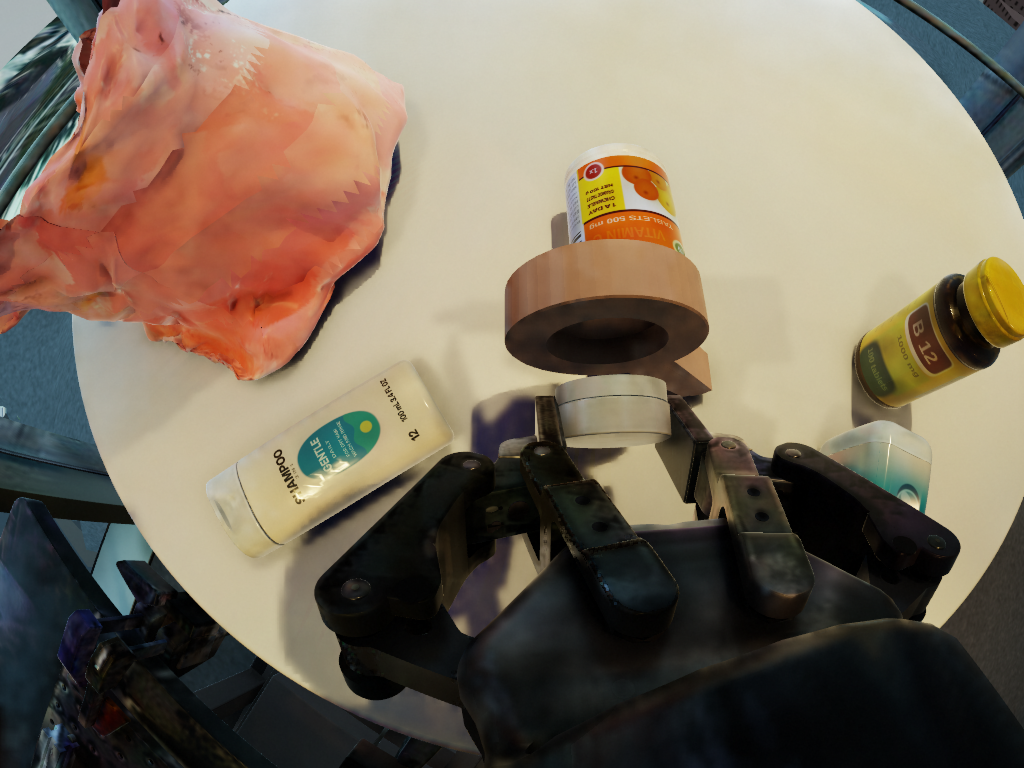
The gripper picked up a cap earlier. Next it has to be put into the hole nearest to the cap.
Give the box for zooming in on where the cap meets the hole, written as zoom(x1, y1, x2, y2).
zoom(490, 270, 710, 490)
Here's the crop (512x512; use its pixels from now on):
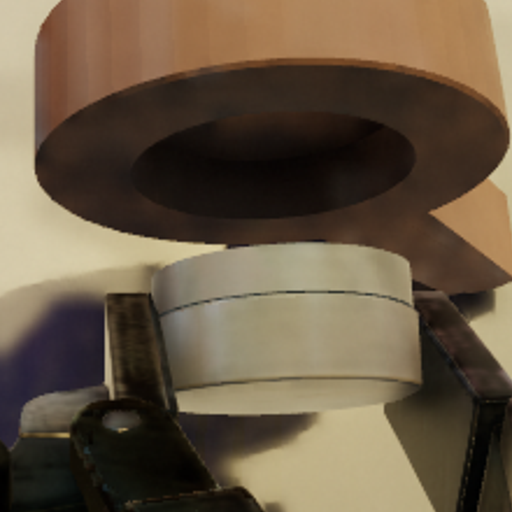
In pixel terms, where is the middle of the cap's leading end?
[280, 277]
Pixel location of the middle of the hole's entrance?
[273, 171]
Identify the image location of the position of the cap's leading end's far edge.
[282, 303]
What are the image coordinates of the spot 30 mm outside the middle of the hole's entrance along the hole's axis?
[286, 368]
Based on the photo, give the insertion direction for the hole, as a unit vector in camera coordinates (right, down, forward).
[-0.01, -0.95, 0.30]
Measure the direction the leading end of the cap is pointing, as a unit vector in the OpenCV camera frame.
[-0.01, -0.97, 0.24]
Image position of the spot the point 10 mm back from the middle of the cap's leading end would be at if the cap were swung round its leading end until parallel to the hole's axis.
[284, 344]
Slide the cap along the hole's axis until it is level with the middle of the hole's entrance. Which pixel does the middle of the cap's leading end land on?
[273, 171]
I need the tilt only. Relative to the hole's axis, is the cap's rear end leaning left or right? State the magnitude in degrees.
left, 1°
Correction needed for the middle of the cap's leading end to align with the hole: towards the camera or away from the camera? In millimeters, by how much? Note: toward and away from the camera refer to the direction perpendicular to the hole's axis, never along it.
towards, 0.1 mm
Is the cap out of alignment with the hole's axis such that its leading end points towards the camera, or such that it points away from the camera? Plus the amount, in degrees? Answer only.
towards, 3°
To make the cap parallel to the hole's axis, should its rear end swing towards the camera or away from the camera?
towards
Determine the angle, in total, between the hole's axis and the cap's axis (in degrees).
3°
